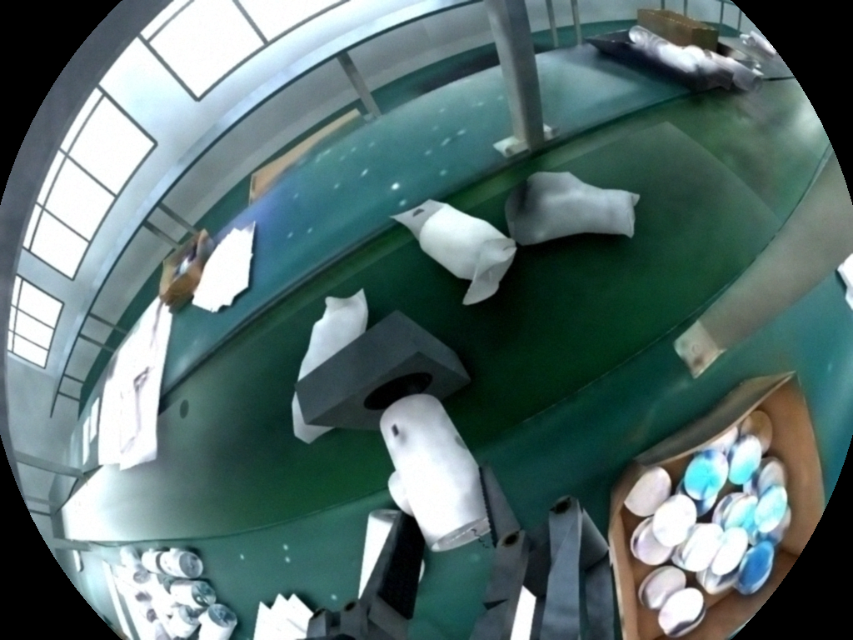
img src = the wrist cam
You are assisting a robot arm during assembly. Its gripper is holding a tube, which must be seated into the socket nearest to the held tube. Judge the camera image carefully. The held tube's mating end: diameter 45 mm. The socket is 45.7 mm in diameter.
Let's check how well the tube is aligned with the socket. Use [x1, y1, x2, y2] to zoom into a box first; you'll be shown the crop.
[280, 350, 560, 630]
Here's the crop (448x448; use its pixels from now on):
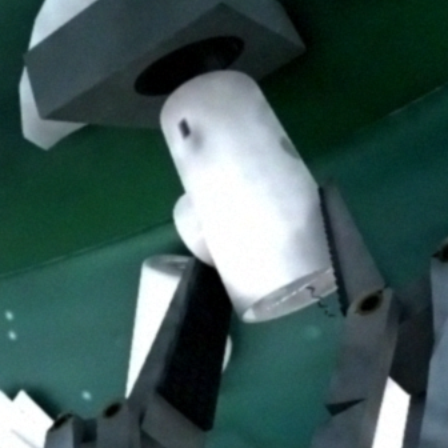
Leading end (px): (208, 104)
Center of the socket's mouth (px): (190, 68)
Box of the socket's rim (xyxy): [141, 40, 237, 92]
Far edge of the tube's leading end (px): (220, 130)
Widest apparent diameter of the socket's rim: 102 px
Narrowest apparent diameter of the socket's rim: 35 px
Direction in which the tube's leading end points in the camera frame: [-0.37, -0.50, 0.79]
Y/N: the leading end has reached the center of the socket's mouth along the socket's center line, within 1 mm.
No
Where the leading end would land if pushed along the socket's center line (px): (192, 67)
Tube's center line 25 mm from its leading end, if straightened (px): (232, 156)
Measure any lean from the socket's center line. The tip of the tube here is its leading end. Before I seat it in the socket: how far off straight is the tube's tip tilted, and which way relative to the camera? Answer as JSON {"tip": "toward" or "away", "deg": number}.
{"tip": "away", "deg": 23}
